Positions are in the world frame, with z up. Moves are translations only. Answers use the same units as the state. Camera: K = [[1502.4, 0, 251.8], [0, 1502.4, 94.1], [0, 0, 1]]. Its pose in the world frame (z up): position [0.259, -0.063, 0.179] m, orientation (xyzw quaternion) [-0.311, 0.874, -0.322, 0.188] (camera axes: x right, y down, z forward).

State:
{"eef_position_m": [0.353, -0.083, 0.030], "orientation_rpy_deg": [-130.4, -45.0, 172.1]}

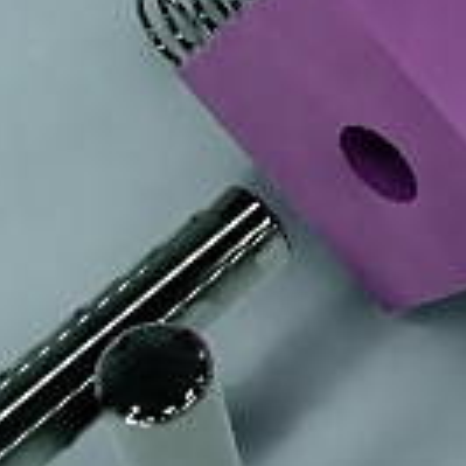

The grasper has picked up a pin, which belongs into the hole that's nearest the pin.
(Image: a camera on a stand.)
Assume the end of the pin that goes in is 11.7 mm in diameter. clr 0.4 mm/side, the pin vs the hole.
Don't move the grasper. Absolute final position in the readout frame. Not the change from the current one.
[0.353, -0.083, 0.030]
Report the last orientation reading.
[-130.4, -45.0, 172.1]
